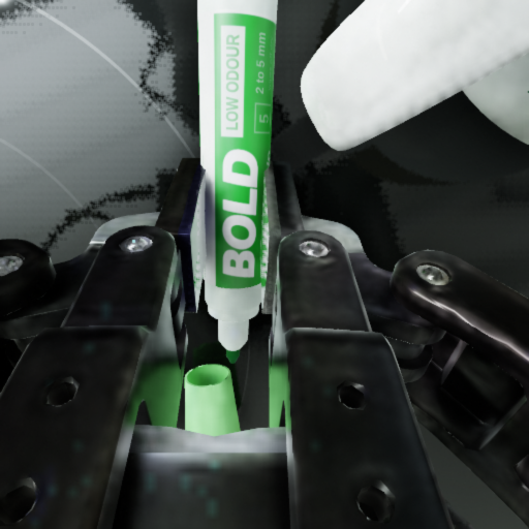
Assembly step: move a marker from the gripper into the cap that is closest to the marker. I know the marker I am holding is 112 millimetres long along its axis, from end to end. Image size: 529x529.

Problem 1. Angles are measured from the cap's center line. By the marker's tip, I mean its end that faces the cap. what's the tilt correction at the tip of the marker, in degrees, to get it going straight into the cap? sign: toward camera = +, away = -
+10°
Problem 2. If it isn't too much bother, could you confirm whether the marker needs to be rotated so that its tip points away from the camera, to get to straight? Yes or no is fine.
No
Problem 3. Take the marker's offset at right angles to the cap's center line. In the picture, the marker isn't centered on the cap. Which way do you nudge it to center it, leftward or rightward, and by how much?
Leftward, 8 mm
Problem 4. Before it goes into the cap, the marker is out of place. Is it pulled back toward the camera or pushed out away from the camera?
Pulled back
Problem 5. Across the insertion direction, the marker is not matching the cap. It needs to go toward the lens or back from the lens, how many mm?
Back from the lens, 4 mm.
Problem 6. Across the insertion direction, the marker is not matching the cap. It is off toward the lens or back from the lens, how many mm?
Toward the lens, 4 mm.
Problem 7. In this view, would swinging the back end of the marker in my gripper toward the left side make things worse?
No
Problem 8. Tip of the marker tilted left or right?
Left
